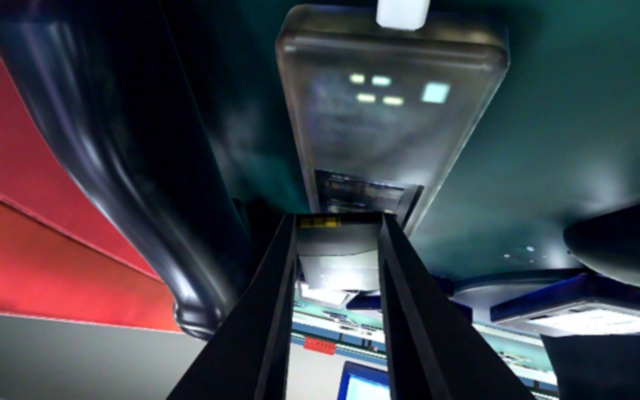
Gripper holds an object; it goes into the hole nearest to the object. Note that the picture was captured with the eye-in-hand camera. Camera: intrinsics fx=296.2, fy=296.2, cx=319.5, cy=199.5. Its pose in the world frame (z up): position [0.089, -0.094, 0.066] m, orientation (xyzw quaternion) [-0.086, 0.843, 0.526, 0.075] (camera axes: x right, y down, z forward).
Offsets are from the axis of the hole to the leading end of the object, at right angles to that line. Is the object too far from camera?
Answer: Yes
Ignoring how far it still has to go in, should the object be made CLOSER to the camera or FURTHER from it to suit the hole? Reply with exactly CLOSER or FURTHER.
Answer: CLOSER
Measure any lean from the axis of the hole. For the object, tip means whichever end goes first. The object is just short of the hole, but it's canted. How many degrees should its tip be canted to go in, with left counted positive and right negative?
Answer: -11°
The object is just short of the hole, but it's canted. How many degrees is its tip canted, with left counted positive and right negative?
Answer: +11°
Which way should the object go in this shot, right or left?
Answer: It should go right.
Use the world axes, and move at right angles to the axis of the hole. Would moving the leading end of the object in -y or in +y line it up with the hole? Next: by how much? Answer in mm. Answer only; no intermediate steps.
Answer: -y, 13.0 mm
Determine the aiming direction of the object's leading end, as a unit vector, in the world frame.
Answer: [0.18, 0.23, -0.96]
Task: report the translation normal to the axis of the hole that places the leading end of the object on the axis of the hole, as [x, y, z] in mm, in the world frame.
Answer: [-5.9, -13.0, 0.0]
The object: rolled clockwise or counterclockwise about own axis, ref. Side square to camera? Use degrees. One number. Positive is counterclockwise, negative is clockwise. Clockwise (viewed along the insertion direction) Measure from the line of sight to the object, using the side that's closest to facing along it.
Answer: 1
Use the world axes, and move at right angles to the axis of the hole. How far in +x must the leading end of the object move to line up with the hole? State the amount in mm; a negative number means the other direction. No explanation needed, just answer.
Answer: -5.9
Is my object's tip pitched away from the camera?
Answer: Yes.
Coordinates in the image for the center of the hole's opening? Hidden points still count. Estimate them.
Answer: (362, 213)
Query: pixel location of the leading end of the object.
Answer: (338, 248)
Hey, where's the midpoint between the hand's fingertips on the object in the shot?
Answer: (337, 221)
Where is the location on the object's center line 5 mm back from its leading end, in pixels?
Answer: (339, 258)
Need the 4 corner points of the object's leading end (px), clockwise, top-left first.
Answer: (290, 212), (384, 209), (374, 273), (306, 274)
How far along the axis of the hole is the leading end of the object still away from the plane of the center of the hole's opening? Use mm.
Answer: 12.7 mm
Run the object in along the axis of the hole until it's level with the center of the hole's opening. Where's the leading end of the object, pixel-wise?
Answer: (344, 221)
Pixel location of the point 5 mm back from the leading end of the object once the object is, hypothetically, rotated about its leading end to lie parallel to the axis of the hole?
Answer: (336, 259)
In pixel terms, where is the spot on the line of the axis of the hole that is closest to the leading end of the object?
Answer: (357, 241)
